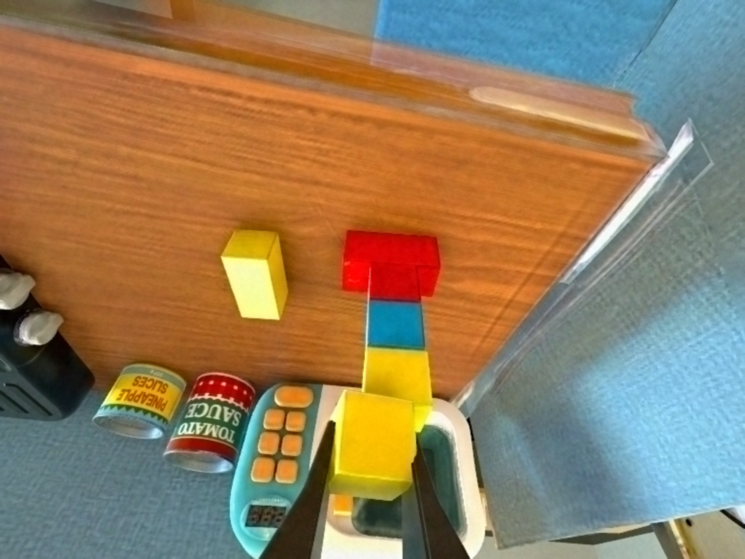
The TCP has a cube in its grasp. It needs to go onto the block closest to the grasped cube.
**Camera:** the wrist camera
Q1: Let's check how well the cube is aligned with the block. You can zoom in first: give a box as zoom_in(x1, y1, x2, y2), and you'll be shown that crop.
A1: zoom_in(250, 320, 470, 540)
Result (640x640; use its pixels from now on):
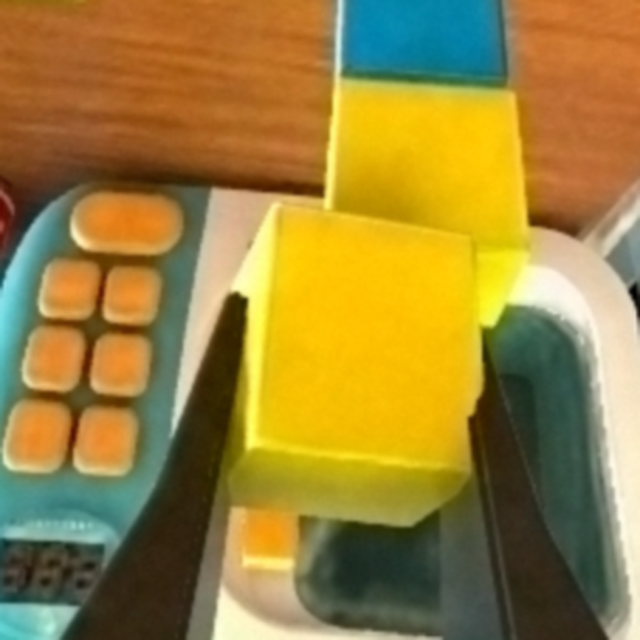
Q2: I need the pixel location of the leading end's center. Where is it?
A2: (348, 259)
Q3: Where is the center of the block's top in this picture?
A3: (418, 287)
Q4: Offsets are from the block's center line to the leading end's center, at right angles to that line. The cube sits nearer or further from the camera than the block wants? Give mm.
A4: Nearer, 17 mm.
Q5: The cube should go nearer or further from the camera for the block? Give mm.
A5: Further, 17 mm.
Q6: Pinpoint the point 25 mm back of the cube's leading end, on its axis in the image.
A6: (340, 452)
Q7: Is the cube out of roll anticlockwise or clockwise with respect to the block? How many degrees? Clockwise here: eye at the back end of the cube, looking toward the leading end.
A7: Clockwise, 12 deg
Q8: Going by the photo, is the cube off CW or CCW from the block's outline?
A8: It's off 12° CW.
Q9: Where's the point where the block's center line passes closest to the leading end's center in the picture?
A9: (418, 308)
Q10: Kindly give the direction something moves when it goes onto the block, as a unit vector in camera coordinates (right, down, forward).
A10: [0.04, -0.71, 0.71]
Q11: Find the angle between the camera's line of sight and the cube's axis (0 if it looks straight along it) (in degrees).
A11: 67 deg
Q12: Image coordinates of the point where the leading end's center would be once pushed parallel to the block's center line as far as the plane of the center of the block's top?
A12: (349, 237)
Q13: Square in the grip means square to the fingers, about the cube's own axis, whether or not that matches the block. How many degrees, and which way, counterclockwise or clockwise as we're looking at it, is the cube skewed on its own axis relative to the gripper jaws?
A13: 12 degrees clockwise
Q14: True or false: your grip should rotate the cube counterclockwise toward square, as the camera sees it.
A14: True
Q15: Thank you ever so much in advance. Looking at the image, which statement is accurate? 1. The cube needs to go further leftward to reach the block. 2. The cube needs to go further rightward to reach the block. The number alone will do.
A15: 2
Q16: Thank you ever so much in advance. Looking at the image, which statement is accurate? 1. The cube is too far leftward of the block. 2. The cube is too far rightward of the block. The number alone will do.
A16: 1
